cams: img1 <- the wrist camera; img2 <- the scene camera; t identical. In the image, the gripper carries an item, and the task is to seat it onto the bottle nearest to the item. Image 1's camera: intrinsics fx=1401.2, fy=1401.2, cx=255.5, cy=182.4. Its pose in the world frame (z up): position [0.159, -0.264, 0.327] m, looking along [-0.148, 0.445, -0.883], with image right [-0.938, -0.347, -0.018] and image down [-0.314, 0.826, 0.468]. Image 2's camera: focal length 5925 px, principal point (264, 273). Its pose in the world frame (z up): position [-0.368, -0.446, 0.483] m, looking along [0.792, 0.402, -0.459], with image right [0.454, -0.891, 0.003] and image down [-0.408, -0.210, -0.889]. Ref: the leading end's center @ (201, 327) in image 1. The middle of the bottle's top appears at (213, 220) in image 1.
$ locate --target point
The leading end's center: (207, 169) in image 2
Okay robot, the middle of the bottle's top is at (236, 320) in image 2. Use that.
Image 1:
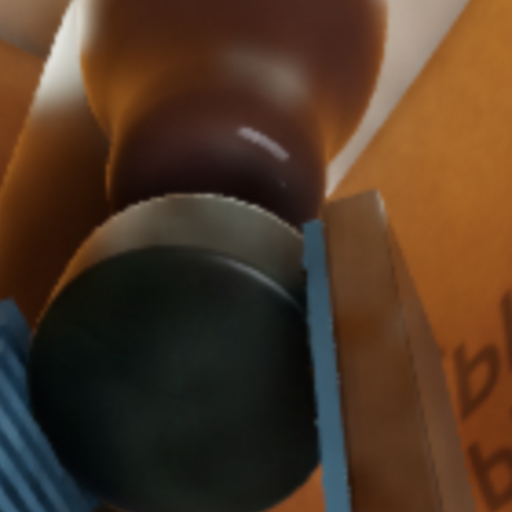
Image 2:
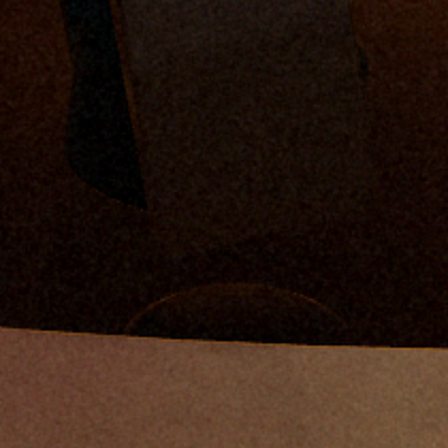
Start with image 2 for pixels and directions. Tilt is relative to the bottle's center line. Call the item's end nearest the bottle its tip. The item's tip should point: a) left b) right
b
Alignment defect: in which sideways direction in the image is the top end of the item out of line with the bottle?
Right
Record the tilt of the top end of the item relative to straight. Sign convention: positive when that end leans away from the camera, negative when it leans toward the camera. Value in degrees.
4.3°
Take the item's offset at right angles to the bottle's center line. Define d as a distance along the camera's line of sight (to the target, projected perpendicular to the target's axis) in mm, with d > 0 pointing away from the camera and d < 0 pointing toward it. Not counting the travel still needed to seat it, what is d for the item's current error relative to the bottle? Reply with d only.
0.9
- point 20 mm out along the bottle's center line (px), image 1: (205, 314)
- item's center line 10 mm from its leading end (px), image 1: (187, 372)
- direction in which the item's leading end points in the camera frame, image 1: [0.11, -0.36, 0.93]
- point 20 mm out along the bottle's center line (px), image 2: (236, 155)
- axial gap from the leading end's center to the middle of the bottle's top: 17.8 mm
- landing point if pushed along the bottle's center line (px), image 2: (208, 316)
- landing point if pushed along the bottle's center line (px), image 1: (209, 244)
